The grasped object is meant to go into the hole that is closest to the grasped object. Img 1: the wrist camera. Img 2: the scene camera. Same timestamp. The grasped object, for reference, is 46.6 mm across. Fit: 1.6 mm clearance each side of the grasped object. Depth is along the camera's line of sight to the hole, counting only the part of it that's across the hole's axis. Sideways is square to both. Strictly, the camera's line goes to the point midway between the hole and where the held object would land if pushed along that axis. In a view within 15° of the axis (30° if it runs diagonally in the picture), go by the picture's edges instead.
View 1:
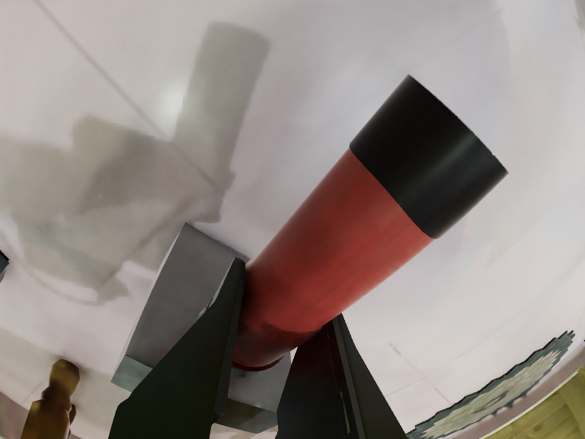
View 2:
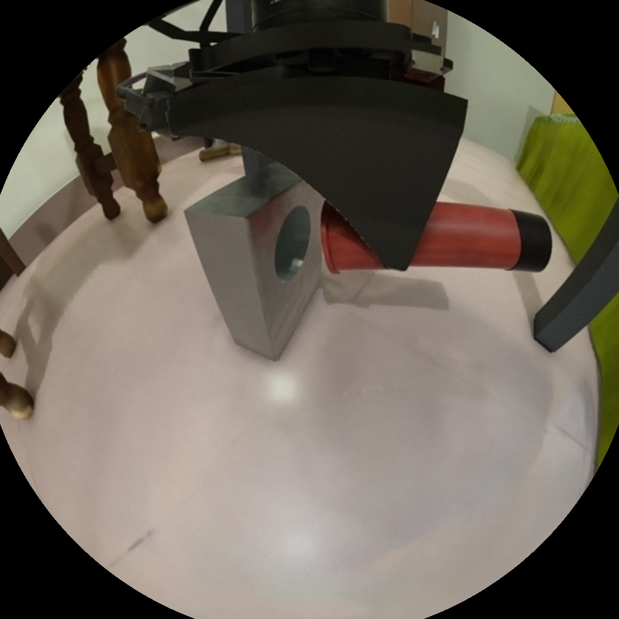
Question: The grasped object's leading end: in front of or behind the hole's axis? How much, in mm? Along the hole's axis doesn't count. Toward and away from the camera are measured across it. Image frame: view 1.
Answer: In front, 10.4 mm
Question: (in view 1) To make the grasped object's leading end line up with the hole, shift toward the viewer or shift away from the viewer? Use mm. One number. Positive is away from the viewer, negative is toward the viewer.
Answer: 10.4
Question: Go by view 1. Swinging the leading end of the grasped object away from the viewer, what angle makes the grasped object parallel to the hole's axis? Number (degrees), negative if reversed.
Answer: -17.1
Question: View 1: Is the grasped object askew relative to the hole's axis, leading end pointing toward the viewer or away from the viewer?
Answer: Away
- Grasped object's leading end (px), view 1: [246, 328]
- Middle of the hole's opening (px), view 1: [234, 338]
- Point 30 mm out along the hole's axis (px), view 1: [263, 311]
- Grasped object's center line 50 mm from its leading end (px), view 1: [298, 283]
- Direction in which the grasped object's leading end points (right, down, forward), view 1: [-0.50, 0.62, 0.60]
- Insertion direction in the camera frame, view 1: [-0.62, 0.71, 0.34]
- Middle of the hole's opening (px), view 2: [294, 244]
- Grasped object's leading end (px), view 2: [332, 235]
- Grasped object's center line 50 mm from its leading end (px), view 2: [419, 233]
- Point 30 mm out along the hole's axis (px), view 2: [340, 256]
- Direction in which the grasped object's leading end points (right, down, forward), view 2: [-0.93, -0.03, 0.36]
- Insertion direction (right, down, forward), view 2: [-0.92, -0.31, 0.25]
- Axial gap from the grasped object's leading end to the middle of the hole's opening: 22.1 mm
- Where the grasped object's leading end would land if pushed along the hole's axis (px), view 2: [297, 227]
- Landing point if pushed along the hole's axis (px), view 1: [225, 348]
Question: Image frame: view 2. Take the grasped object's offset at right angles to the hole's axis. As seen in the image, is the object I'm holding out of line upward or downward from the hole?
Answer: upward
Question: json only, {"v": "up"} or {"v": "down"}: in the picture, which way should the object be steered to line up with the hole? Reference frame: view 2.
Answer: {"v": "down"}
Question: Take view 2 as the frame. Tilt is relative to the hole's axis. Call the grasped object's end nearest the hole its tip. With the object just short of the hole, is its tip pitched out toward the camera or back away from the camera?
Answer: Back away from the camera
